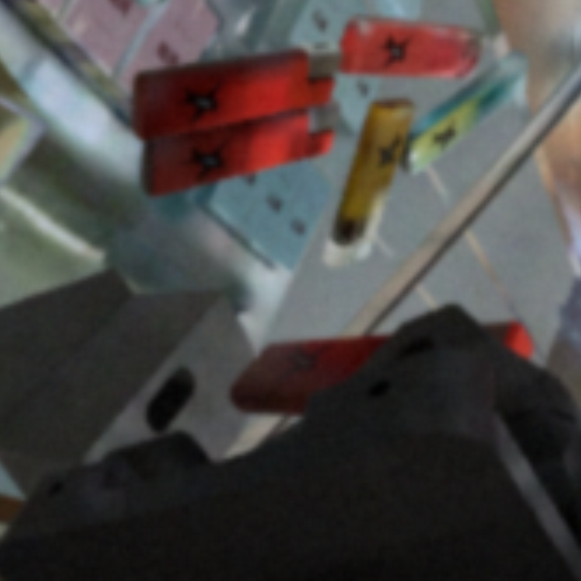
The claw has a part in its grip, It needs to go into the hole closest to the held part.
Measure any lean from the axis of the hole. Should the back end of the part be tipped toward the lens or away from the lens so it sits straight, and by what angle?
Away from the lens, 14°

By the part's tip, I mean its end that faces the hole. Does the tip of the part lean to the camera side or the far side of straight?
It leans to the far side, by 14°.

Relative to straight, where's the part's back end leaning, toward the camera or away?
It's leaning toward the camera.

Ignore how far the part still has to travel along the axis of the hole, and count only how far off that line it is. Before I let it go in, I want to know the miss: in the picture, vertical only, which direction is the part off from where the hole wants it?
Up

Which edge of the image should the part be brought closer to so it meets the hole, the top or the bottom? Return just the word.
bottom
